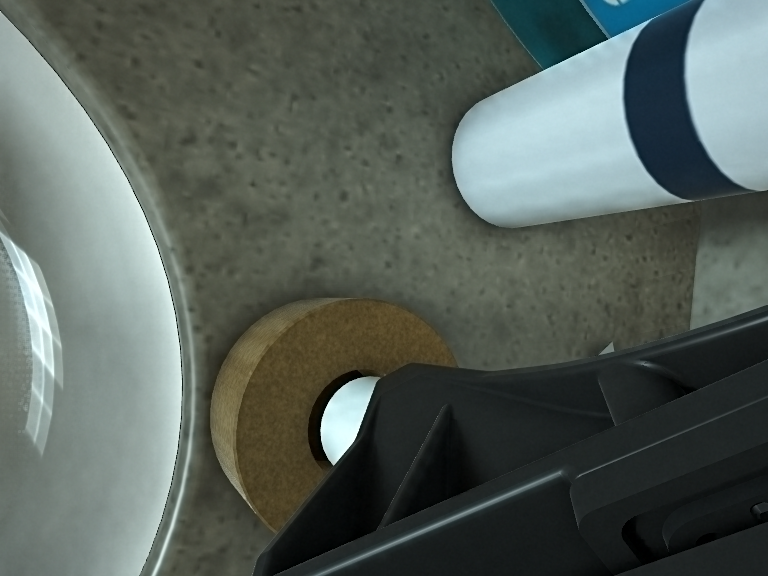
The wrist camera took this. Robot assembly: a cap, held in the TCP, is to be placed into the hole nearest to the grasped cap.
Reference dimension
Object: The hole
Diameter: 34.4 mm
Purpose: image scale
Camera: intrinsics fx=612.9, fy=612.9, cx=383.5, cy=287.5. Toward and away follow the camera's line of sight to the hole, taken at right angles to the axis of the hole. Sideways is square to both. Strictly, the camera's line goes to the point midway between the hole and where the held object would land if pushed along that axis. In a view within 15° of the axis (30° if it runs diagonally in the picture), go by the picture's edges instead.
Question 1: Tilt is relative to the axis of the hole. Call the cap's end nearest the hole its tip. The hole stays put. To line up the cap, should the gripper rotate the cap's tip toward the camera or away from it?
Rotate the tip 4.4° away from the camera.

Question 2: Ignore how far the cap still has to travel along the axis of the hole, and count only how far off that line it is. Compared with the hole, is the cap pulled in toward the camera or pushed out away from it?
Pulled in

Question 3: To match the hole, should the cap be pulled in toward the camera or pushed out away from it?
Pushed out

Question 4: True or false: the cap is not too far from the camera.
True
